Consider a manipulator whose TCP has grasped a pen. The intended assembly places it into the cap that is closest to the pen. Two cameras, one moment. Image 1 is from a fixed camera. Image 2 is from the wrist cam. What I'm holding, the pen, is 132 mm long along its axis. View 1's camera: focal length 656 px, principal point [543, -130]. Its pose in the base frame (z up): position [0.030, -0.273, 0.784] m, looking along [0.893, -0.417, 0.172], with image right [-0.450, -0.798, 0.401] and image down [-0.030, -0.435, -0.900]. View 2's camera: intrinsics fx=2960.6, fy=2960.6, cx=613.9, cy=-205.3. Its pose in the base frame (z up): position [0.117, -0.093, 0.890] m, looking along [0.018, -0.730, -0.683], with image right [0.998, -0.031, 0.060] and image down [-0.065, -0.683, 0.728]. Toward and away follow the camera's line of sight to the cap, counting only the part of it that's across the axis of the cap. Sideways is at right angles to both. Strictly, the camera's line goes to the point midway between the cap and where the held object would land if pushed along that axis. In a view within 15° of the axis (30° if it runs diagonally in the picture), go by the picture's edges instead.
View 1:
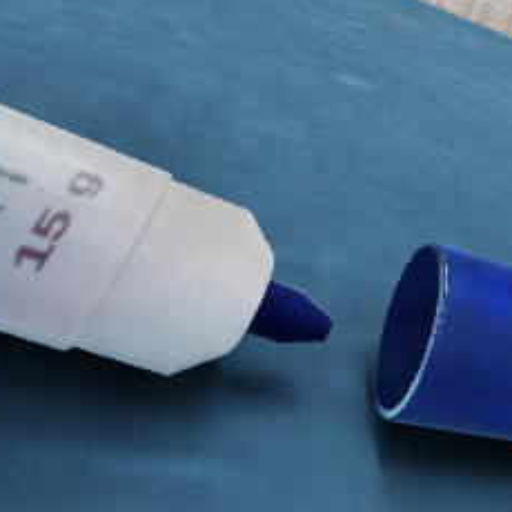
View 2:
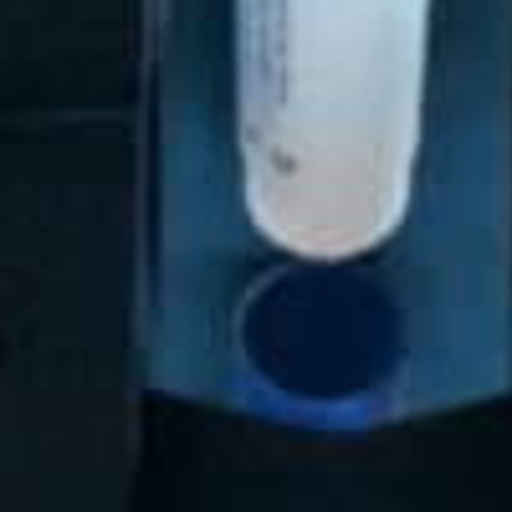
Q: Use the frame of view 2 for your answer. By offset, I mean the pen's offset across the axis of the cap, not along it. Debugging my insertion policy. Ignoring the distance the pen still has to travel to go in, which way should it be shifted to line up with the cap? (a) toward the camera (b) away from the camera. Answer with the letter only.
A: a
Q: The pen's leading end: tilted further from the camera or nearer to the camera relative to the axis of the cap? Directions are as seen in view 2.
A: Further
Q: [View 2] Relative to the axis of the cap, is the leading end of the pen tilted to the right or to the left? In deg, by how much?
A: 0 degrees
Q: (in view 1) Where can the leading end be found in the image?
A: [326, 329]
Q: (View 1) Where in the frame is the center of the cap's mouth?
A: [407, 323]
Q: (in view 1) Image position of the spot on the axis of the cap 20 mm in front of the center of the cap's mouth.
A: [208, 274]
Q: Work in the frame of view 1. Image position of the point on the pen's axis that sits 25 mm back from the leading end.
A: [66, 235]
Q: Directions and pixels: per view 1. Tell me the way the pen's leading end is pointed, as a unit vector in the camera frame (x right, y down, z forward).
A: [0.80, 0.53, 0.29]
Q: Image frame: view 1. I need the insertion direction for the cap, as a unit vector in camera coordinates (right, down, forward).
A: [0.85, 0.43, 0.31]
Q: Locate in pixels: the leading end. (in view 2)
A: [325, 257]
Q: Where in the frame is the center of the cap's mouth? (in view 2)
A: [321, 330]
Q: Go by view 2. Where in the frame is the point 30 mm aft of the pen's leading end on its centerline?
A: [330, 67]
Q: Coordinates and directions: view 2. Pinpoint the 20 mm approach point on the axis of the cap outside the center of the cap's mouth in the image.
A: [326, 192]
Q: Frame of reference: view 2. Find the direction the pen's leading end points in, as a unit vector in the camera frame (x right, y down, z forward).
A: [-0.09, 0.61, 0.79]
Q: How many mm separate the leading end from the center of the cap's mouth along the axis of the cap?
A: 7.5 mm
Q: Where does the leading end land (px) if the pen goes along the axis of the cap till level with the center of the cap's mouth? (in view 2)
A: [323, 307]
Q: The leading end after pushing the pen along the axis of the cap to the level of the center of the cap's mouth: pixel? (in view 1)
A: [397, 345]
